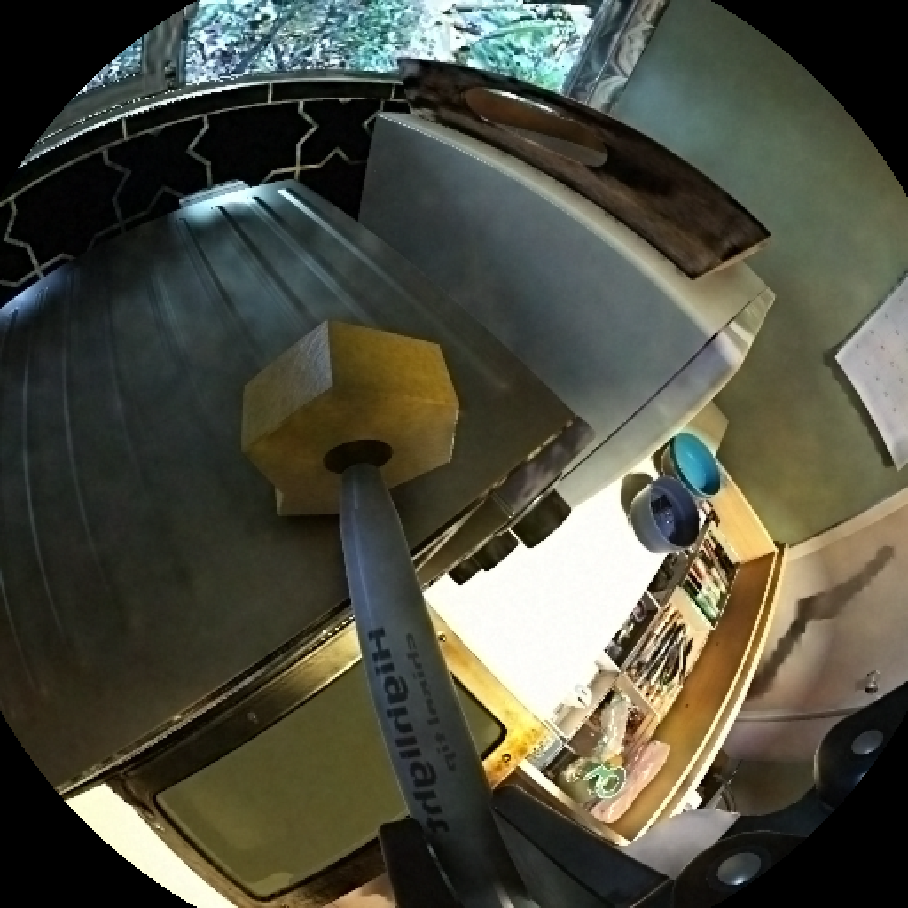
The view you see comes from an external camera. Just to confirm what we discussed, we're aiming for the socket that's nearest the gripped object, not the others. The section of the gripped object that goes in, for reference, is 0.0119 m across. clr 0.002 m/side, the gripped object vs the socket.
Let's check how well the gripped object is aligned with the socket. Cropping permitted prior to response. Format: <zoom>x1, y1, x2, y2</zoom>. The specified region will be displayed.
<zoom>190, 360, 480, 650</zoom>
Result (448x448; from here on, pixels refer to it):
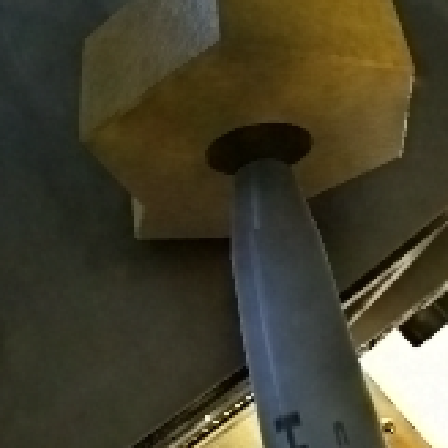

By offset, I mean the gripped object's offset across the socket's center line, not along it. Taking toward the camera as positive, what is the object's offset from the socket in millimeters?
-2 mm

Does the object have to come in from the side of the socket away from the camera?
Yes

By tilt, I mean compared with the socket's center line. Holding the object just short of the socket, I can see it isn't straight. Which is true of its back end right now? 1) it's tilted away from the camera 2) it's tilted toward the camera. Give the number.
2

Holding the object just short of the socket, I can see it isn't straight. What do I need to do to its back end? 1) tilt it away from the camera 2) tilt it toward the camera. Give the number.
1
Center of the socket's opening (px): [259, 151]
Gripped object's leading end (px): [262, 177]
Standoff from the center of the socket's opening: 3 mm
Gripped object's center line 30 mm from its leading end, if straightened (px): [306, 383]
